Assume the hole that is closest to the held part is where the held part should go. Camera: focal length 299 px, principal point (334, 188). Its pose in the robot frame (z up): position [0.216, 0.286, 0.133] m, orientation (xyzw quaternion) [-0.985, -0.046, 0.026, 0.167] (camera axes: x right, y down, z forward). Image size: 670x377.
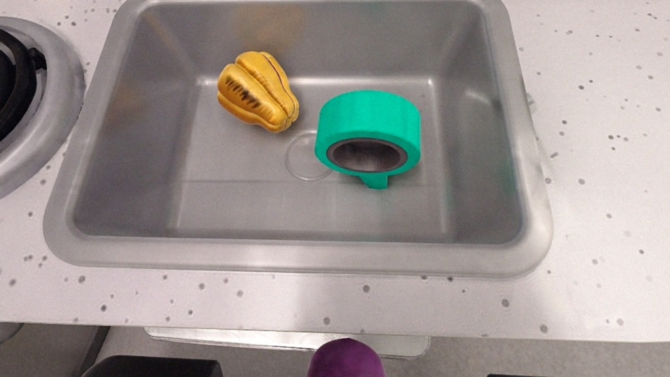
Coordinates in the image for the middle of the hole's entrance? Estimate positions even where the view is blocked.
(366, 157)

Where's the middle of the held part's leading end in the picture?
(348, 337)

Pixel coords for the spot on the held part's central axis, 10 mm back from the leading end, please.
(347, 361)

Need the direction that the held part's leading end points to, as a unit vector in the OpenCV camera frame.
[0.09, -0.94, 0.32]

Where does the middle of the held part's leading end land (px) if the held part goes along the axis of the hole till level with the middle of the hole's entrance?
(362, 156)

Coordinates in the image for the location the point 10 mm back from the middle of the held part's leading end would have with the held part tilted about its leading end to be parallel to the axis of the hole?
(347, 361)

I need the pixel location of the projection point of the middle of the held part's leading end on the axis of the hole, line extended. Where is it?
(353, 337)

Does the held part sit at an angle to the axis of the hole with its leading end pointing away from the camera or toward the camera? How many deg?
0°

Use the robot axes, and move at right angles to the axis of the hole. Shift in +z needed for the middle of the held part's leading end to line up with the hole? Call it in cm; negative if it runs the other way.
-0.06

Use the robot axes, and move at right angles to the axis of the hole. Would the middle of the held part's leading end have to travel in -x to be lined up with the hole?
No

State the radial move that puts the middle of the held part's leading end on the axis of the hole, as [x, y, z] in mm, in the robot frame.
[2.2, 0.0, -0.6]

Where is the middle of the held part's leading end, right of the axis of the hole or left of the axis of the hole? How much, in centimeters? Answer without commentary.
0.22 cm left

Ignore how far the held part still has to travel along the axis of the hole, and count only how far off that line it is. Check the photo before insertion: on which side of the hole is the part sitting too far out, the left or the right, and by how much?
The left, 2.2 mm

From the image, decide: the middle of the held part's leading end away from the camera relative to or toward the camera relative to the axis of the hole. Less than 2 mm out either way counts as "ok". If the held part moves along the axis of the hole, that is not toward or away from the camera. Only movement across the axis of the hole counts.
ok

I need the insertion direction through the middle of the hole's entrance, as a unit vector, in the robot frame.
[0.00, 1.00, 0.00]
